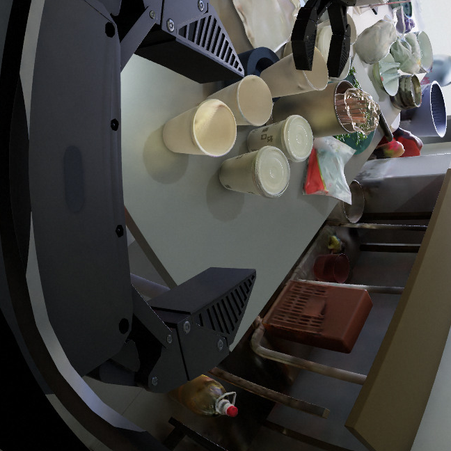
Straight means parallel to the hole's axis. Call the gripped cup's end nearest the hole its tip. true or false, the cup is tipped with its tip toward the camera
true

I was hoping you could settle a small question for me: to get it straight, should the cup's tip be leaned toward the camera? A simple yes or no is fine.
No

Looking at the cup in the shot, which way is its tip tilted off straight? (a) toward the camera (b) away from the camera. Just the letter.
a

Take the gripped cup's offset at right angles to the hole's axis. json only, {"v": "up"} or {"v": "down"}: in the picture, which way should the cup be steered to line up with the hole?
{"v": "up"}

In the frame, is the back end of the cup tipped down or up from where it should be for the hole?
up

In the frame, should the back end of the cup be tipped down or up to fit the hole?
down

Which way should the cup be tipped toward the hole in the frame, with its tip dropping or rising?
rising
